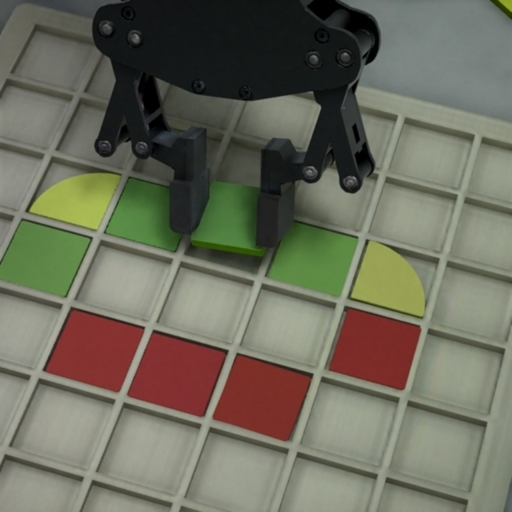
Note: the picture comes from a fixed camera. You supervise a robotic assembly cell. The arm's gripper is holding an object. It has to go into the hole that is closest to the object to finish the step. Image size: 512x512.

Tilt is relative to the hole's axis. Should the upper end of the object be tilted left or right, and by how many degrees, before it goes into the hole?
Right, 11 degrees
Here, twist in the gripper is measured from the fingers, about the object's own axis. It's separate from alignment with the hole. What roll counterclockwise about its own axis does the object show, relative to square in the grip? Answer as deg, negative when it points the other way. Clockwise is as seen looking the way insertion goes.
0
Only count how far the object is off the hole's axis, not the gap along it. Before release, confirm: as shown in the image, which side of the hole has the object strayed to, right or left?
Right
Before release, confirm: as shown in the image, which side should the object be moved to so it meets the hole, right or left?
Left
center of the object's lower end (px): [238, 221]
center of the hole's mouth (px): [231, 234]
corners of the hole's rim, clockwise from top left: [206, 196], [279, 215], [257, 274], [182, 254]
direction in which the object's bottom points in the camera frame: [0.15, 0.58, 0.80]
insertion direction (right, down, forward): [-0.04, 0.58, 0.81]
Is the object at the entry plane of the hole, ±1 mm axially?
no
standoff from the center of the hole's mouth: 0.0091 m
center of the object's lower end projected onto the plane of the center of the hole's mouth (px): [237, 236]
